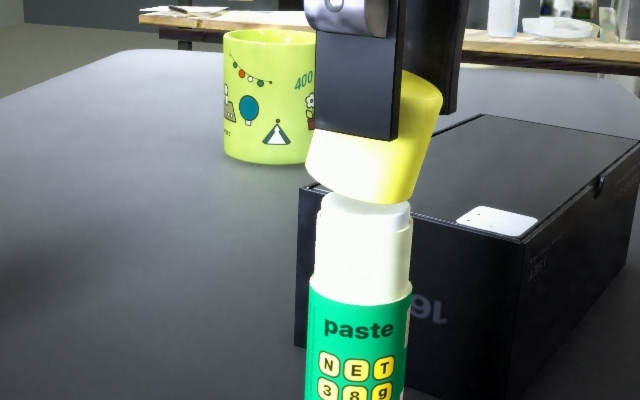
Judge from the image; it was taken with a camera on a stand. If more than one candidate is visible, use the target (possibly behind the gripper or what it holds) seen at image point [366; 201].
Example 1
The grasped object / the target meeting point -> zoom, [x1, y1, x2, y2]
[240, 90, 440, 290]
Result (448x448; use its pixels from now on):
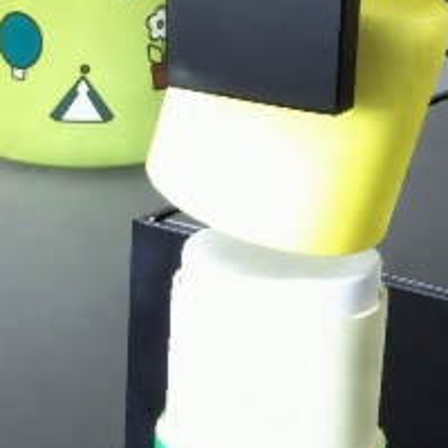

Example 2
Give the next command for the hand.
Tilt the grasped object's rear end 13 degrees left and 6 degrees away from the camera, pivoting on its bottom. Move the grasped object 0.24 cm right and 0.13 cm towards the camera. Then slide it straight on.
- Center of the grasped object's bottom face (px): [266, 195]
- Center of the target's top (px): [282, 248]
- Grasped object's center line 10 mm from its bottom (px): [289, 123]
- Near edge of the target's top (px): [281, 282]
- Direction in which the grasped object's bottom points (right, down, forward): [-0.25, 0.87, 0.41]
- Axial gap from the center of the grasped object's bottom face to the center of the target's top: 0.63 cm
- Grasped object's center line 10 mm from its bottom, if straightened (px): [271, 117]
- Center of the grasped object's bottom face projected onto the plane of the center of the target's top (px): [263, 244]
